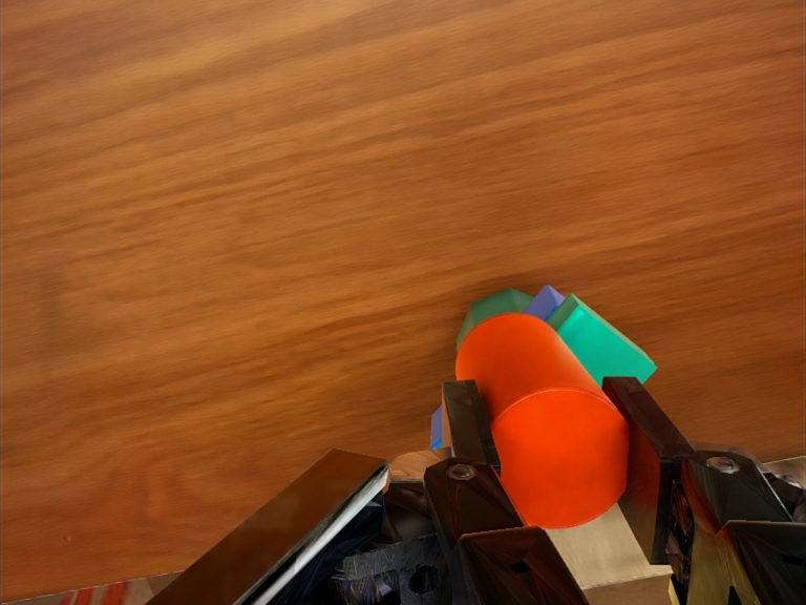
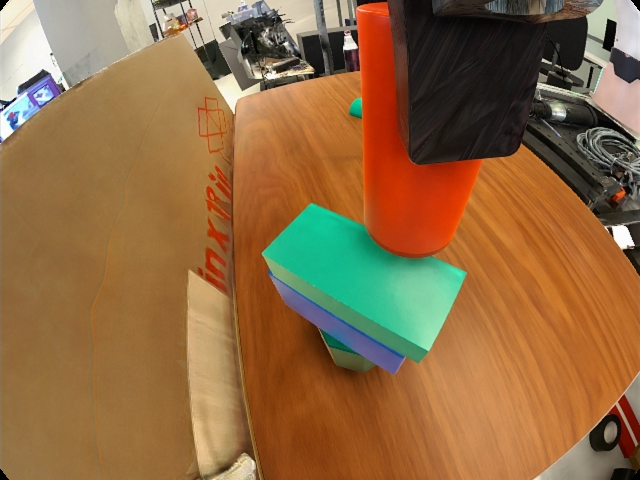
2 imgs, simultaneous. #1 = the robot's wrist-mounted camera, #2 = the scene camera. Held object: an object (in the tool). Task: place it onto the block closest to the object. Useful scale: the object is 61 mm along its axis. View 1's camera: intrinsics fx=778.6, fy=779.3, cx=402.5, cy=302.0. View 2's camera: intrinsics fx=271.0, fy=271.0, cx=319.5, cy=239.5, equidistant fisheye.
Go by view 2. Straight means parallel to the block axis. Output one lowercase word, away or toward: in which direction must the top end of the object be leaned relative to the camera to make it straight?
away
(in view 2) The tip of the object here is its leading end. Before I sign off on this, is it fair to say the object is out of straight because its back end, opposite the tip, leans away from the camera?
No
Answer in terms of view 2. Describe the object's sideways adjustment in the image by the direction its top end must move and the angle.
Left, 2°
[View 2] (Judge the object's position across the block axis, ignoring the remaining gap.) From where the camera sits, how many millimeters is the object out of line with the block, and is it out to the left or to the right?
14.2 mm, to the right
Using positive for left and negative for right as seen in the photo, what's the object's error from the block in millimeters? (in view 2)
-14.2 mm
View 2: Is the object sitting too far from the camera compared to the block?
Yes
